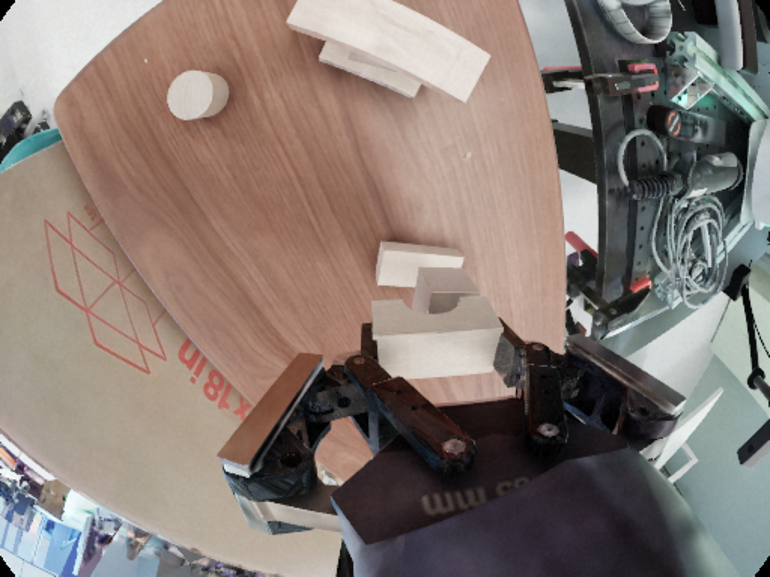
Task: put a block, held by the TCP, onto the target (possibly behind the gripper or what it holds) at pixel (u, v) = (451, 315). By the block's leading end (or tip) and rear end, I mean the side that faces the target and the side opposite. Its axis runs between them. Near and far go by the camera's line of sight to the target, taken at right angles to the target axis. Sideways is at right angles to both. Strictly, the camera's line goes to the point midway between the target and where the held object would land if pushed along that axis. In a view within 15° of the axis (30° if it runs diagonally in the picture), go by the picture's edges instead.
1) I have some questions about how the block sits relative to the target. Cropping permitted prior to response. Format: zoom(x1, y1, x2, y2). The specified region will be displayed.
zoom(340, 250, 510, 420)
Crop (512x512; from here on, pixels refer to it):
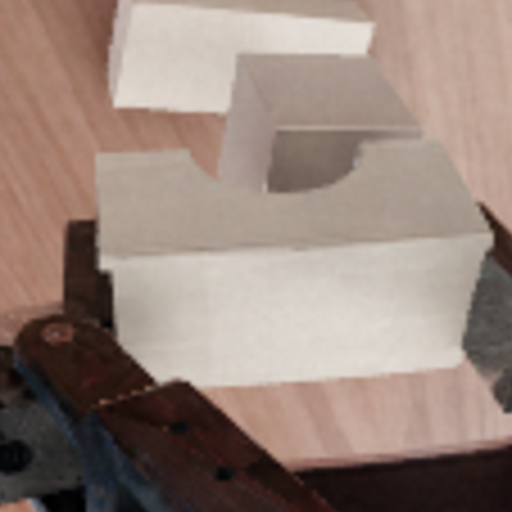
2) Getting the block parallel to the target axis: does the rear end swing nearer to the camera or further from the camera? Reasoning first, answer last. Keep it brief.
Leading end at (267, 212)
20 mm back along its center line: (287, 283)
If it were straight, that would be at (298, 285)
The difference has a component of 5.9 px nearer to the camera
At about 4.2 px/mm, that's 5.9 / 4.2 = 1.4 mm
Its rear end leans asin(1.4 / 20) = 4° that way, so its leading end points further from the camera
Answer: Further
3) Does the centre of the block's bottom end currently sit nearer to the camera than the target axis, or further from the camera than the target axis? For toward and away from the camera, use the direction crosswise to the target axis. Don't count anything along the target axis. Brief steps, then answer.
Leading end at (267, 212), target at (336, 196)
Gap along the axis ≈ 3.5 mm
Pushed straight on, it lands at (262, 200)
Its miss has a component of 27.7 px nearer to the camera
Scale that way ≈ 4.03 px/mm
Offset = 27.7 / 4.03 = 6.9 mm
Answer: Nearer
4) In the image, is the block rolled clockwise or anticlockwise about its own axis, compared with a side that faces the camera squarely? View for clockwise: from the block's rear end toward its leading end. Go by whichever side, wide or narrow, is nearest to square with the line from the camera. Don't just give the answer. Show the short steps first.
Across its leading end, its midline runs from (97, 220) to (428, 203)
Square to the camera, that would run from (105, 257) to (428, 164)
So it's rolled about 17° clockwise
Answer: Clockwise
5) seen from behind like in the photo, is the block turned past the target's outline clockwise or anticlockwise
anticlockwise
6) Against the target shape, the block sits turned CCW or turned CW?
CCW
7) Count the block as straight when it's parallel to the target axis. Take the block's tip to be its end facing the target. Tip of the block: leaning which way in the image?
Right
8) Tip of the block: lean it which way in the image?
Left
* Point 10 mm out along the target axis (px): (353, 229)
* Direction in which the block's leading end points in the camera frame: [-0.06, -0.51, 0.86]
